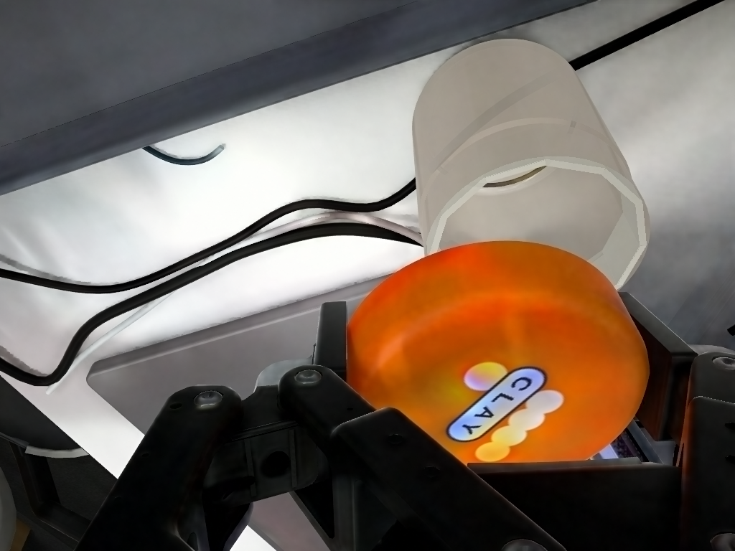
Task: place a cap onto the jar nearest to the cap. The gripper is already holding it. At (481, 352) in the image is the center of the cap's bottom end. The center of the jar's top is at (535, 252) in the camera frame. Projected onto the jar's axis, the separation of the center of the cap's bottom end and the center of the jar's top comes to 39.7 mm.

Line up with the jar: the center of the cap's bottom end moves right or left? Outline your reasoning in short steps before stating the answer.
Leading end at (481, 352), jar at (535, 252)
Gap along the axis ≈ 39.7 mm
Pushed straight on, it lands at (465, 253)
Its miss has a component of 68.5 px left
Scale that way ≈ 3.37 px/mm
Offset = 68.5 / 3.37 = 20.3 mm
Answer: Right
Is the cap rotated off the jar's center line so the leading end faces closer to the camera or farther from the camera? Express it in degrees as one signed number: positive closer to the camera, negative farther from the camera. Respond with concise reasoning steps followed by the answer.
If it were straight, the cap would be seen about 50° from end-on
It's seen about 48° from end-on
Its rear end leans 50 - 48 = 2° closer to the camera, so its leading end points farther from the camera
Answer: -2
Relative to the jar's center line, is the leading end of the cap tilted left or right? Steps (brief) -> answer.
Leading end at (481, 352)
10 mm back along its center line: (489, 382)
If it were straight, that would be at (486, 383)
The difference has a component of 2.8 px right
At about 4.15 px/mm, that's 2.8 / 4.15 = 0.7 mm
Its rear end leans asin(0.7 / 10) = 4° that way, so its leading end points left
Answer: Left
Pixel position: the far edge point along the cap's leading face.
(504, 431)
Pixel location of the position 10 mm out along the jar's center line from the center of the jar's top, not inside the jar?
(541, 274)
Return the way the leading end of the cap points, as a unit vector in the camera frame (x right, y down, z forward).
[-0.04, -0.64, 0.77]
